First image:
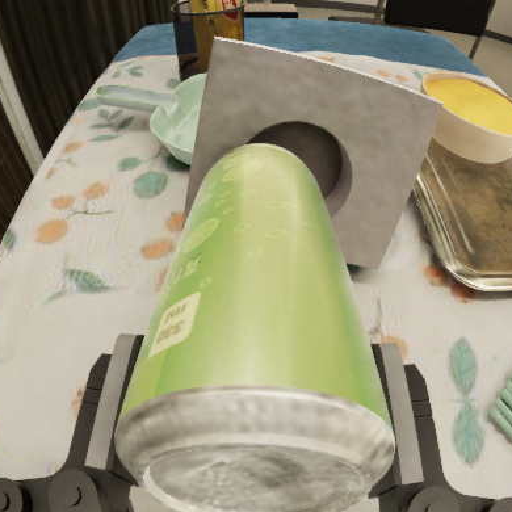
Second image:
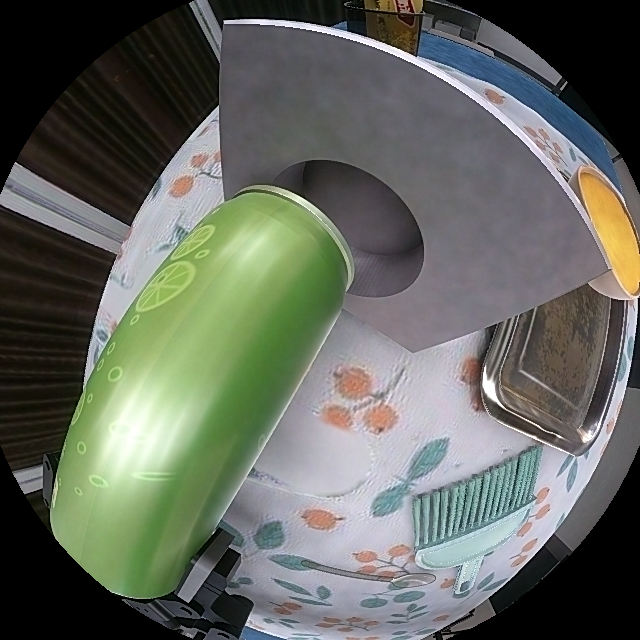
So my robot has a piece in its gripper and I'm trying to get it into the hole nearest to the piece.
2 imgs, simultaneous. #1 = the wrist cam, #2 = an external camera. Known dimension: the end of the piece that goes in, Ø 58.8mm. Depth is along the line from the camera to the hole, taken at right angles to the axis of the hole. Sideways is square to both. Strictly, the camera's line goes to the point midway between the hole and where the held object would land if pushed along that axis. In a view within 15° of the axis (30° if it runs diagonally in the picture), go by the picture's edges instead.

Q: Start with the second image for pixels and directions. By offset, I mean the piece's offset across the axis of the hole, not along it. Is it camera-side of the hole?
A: No.

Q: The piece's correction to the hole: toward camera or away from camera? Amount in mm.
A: Toward camera, 13.7 mm.

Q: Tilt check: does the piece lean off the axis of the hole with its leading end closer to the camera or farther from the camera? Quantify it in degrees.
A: Closer, 1°

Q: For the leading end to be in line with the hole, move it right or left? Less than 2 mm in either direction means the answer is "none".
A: Right
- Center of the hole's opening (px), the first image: (294, 179)
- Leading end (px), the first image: (260, 197)
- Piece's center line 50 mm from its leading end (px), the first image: (257, 247)
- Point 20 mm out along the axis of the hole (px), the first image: (297, 193)
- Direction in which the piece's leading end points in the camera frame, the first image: [0.03, -0.57, 0.82]
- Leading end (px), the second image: (286, 247)
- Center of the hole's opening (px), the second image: (337, 240)
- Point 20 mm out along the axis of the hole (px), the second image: (308, 282)
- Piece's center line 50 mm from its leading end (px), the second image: (203, 360)
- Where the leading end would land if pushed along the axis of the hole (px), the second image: (295, 237)
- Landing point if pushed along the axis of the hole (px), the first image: (260, 192)
